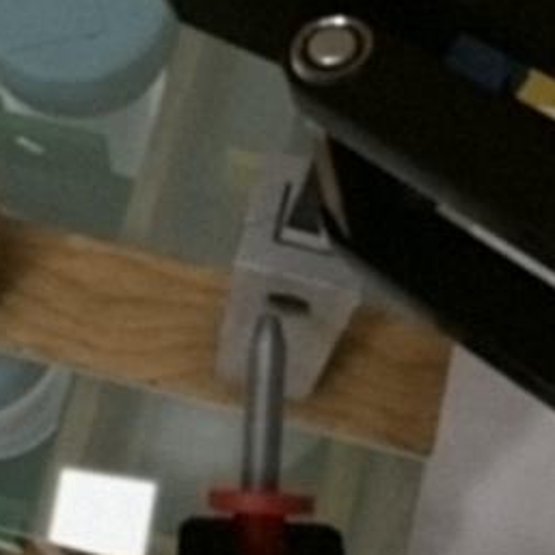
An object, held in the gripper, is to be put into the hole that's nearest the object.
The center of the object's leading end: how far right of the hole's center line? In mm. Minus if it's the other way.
-2.5
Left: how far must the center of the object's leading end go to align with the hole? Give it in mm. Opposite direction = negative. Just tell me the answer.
-2.5
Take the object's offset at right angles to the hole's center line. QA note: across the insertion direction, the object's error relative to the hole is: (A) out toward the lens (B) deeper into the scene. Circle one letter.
A
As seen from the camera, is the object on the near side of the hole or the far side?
near
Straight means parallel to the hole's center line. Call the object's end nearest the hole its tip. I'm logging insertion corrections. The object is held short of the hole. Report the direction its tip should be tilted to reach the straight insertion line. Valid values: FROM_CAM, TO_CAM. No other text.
FROM_CAM
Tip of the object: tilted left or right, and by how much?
Left by 10.6°
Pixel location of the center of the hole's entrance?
[288, 304]
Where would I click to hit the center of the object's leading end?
[269, 315]
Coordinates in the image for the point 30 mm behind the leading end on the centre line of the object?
[258, 512]
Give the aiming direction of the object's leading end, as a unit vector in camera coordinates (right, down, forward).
[0.06, -0.99, 0.14]
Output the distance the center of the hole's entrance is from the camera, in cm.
18.1 cm
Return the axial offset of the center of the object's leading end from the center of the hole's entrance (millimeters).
4.6 mm
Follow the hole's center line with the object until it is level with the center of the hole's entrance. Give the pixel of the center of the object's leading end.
[276, 288]
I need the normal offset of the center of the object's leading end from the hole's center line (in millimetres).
6.2 mm
